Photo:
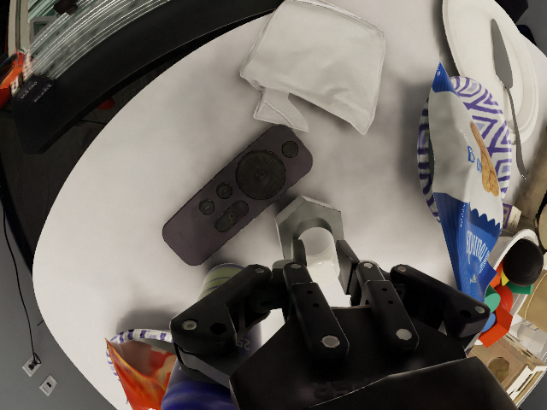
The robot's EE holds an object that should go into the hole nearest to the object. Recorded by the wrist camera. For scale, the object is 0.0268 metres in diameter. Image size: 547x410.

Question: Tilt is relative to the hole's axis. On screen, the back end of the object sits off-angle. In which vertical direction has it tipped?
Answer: Down
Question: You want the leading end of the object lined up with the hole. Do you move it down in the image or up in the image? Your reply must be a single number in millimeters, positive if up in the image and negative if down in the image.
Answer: 2.9
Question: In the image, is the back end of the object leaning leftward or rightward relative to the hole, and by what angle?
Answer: Leftward, 5°
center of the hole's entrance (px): (312, 236)
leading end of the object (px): (315, 242)
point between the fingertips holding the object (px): (317, 252)
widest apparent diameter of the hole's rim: 41 px
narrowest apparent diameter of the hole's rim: 37 px
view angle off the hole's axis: 23 degrees
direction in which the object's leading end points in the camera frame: [0.02, -0.42, 0.91]
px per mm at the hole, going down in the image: 1.3
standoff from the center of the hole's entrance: 6.2 mm
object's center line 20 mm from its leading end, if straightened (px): (322, 252)
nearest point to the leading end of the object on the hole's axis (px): (314, 239)
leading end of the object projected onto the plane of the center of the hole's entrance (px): (313, 240)
